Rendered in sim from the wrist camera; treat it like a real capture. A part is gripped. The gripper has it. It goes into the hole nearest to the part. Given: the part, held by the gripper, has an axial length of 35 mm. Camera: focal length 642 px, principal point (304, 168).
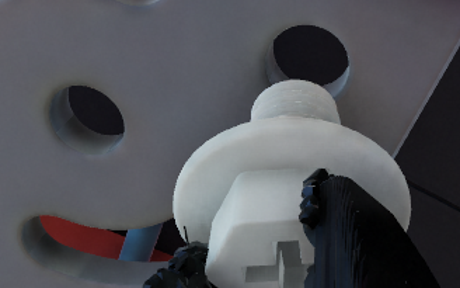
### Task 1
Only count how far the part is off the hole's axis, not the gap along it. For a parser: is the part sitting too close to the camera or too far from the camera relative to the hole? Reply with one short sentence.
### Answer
It is too far from the camera.
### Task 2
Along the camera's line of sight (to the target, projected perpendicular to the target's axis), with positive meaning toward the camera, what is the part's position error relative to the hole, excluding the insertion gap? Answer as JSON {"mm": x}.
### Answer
{"mm": -3.3}
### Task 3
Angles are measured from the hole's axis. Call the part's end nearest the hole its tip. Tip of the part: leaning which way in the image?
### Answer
Left
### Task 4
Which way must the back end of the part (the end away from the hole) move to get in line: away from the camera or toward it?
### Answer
Toward it
